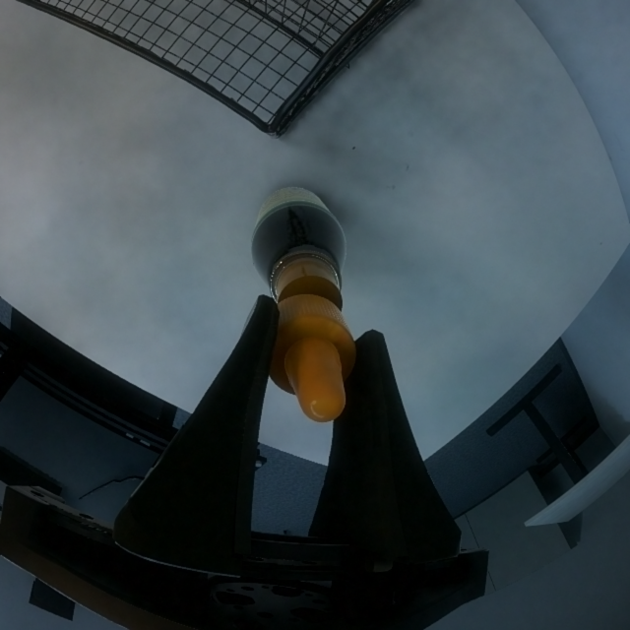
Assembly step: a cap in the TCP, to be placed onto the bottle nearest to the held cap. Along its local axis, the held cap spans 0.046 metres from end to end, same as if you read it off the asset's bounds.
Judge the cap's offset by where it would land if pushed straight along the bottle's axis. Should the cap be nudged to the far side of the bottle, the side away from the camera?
No
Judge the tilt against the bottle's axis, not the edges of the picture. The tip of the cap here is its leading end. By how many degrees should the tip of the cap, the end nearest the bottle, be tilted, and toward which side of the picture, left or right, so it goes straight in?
3° to the right
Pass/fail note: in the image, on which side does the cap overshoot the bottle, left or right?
Left
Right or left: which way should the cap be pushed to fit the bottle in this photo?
It should be pushed to the right.
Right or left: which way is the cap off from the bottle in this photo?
It's off to the left.
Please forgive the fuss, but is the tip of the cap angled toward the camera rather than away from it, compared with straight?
No
